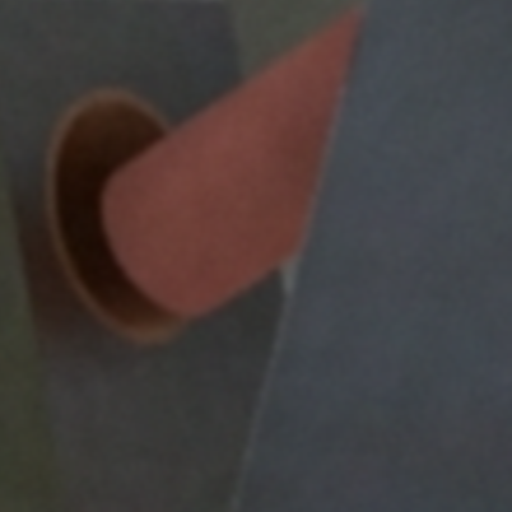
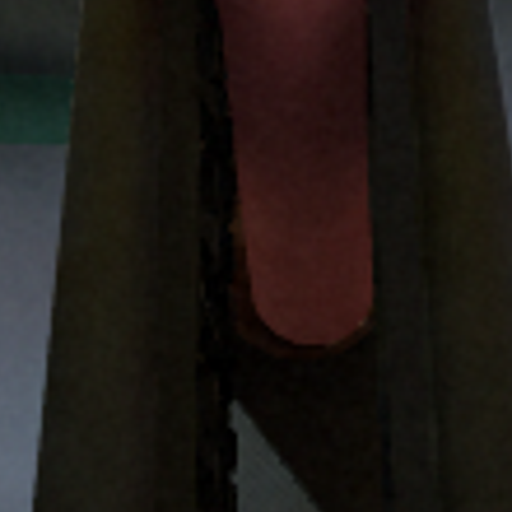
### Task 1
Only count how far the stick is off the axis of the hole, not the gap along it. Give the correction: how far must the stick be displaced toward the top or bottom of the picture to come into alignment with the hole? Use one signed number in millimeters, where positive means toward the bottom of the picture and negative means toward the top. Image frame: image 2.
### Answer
-2.7 mm
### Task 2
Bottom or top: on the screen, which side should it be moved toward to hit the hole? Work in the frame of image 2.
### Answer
top
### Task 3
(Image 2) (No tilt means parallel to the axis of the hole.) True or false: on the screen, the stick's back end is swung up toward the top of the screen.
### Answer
True
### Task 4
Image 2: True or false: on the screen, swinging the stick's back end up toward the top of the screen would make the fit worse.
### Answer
True
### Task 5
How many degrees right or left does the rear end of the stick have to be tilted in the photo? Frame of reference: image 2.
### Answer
11° right.
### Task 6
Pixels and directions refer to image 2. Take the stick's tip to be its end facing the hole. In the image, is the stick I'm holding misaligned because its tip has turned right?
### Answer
Yes
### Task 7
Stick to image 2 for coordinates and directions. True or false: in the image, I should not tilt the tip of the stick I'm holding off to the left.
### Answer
False
